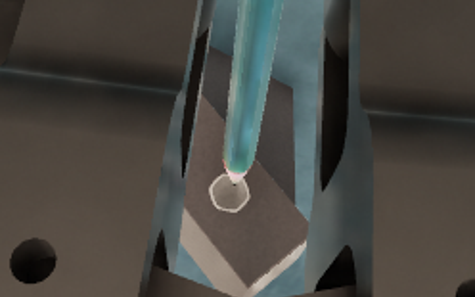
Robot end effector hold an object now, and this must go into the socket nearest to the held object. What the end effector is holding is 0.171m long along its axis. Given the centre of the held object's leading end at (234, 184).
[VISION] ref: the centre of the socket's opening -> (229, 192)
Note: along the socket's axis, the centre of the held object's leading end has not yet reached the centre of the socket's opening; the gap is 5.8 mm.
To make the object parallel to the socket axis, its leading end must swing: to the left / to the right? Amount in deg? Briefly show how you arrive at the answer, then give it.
Leading end at (234, 184)
50 mm back along its center line: (248, 91)
If it were straight, that would be at (263, 101)
The difference has a component of 17.6 px to the left
At about 5.0 px/mm, that's 17.6 / 5.0 = 3.5 mm
Its rear end leans asin(3.5 / 50) = 4° that way, so its leading end points to the right
So: Left, 4°
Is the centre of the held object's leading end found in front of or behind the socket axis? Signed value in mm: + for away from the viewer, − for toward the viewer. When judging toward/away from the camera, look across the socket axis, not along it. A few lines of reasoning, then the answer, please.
Leading end at (234, 184), socket at (229, 192)
Gap along the axis ≈ 5.8 mm
Pushed straight in, it lands at (231, 192)
Its miss has a component of 1.0 px away from the viewer
Scale that way ≈ 3.73 px/mm
Offset = 1.0 / 3.73 = 0.3 mm
So: 0.3
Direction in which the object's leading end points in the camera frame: [-0.11, 0.53, 0.84]
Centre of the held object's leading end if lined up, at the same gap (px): (232, 185)
